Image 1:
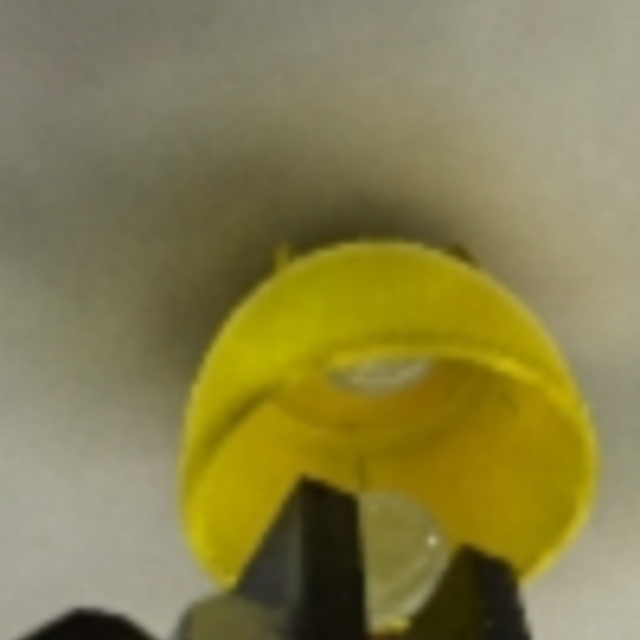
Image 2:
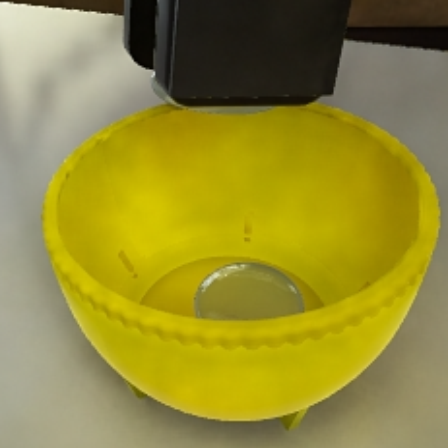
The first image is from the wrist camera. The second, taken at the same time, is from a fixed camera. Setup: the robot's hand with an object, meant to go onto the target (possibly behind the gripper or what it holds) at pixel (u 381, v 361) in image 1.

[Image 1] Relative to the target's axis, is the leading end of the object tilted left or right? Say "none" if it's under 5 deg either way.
none
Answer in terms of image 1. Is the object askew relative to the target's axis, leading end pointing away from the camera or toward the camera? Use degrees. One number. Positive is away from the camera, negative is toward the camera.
+14.7
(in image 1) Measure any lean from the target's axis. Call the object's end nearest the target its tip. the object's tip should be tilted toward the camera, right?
yes
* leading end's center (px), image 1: [370, 550]
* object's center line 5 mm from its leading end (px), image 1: [373, 572]
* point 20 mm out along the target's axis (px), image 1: [400, 456]
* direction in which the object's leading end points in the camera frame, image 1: [-0.16, -0.50, 0.85]
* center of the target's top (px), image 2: [248, 285]
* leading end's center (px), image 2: [218, 99]
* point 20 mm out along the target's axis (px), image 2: [251, 199]
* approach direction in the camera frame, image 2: [0.13, 0.76, 0.63]
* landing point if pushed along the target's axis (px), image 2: [221, 271]
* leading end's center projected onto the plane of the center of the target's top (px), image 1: [340, 367]
